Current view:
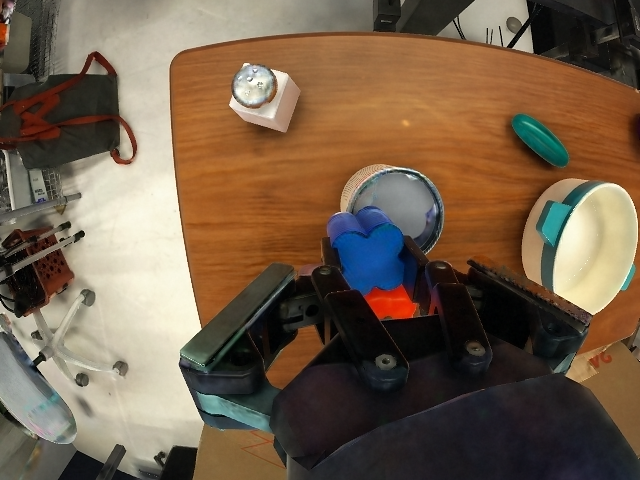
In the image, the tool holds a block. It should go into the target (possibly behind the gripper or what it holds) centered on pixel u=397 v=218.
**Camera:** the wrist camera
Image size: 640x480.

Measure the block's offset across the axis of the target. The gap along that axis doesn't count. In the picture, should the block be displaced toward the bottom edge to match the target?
No
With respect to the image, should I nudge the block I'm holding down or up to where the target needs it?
up
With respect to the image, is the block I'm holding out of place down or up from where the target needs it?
down
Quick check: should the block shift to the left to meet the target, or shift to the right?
It should shift to the right.
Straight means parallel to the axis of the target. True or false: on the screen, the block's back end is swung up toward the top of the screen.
False
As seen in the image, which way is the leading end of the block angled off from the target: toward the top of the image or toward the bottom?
top
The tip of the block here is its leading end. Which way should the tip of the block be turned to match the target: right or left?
Right
